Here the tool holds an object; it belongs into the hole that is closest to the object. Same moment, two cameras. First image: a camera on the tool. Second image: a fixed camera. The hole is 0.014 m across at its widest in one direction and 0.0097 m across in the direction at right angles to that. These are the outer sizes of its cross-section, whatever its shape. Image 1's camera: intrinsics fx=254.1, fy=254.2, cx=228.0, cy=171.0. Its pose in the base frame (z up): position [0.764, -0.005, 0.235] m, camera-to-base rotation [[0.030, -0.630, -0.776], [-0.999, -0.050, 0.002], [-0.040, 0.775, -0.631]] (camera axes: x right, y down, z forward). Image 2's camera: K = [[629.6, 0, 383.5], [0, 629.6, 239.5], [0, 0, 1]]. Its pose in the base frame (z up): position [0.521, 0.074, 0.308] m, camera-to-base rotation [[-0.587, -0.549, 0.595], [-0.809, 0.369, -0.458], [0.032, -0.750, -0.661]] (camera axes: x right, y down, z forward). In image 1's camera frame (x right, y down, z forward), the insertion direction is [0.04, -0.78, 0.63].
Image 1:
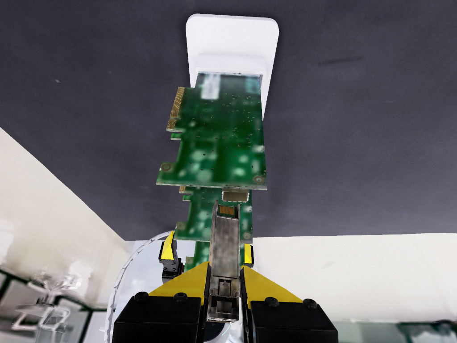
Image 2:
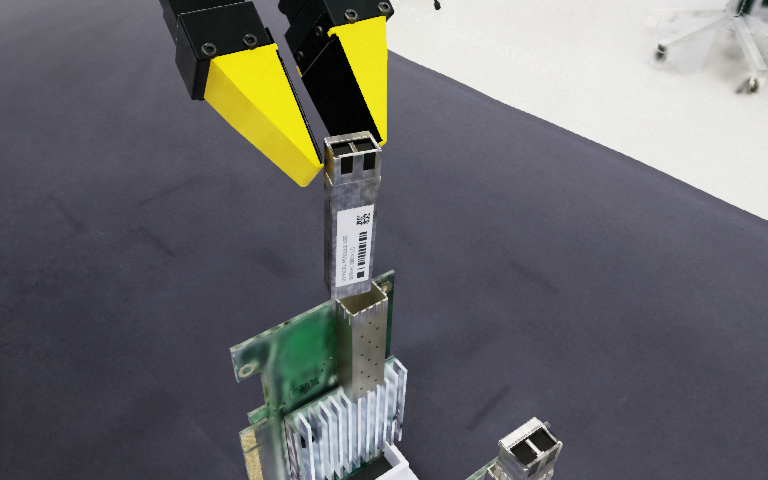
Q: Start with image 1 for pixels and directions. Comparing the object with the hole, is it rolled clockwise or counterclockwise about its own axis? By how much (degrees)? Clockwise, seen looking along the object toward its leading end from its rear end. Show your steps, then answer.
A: Across its leading end, its midline runs from [214, 202] to [238, 206]
Matched to the hole, that would run from [214, 203] to [238, 204]
So it's rolled about 15° clockwise
Answer: Clockwise, 15°
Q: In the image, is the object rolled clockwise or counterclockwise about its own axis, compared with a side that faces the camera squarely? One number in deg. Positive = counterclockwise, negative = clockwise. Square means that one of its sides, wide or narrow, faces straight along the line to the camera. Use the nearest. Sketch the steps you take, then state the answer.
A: Across its leading end, its midline runs from [214, 202] to [238, 206]
Square to the camera, that would run from [214, 203] to [238, 204]
So it's rolled about 15° clockwise
Answer: -15
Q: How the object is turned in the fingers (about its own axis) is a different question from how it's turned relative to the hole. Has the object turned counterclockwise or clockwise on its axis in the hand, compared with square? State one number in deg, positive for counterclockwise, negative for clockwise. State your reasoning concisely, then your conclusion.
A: Across its leading end, its midline runs from [214, 202] to [238, 206]
Square in the fingers, that would run from [214, 203] to [238, 204]
So it's rolled about 14° clockwise
Answer: -14
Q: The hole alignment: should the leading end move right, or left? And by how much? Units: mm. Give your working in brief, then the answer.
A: Leading end at [226, 204], hole at [235, 196]
Gap along the axis ≈ 6.3 mm
Pushed straight in, it lands at [226, 194]
Its miss has a component of 8.4 px left
Scale that way ≈ 1.73 px/mm
Offset = 8.4 / 1.73 = 4.9 mm
Answer: Right, 4.9 mm
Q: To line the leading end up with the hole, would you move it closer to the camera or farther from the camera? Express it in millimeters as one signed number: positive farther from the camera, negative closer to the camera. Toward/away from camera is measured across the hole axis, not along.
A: +1.6
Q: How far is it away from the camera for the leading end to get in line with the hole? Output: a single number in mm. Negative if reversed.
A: +1.6
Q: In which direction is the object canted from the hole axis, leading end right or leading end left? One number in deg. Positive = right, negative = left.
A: 0
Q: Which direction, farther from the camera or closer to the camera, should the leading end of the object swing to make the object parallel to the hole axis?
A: Farther
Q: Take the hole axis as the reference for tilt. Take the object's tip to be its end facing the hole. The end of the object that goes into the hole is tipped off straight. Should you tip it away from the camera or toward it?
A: away
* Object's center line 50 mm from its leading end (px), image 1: [221, 303]
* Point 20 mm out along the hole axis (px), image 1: [234, 228]
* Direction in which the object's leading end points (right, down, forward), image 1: [0.04, -0.81, 0.58]
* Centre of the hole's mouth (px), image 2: [361, 297]
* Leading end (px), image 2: [347, 287]
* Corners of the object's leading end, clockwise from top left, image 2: [323, 283], [362, 273], [371, 292], [330, 301]
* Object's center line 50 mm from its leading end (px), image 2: [352, 165]
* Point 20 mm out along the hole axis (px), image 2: [362, 253]
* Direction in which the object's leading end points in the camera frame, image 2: [-0.07, 0.72, 0.69]
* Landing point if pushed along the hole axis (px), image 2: [347, 300]
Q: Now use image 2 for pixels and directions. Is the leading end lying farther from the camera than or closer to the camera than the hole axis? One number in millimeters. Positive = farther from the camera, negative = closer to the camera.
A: -1.5
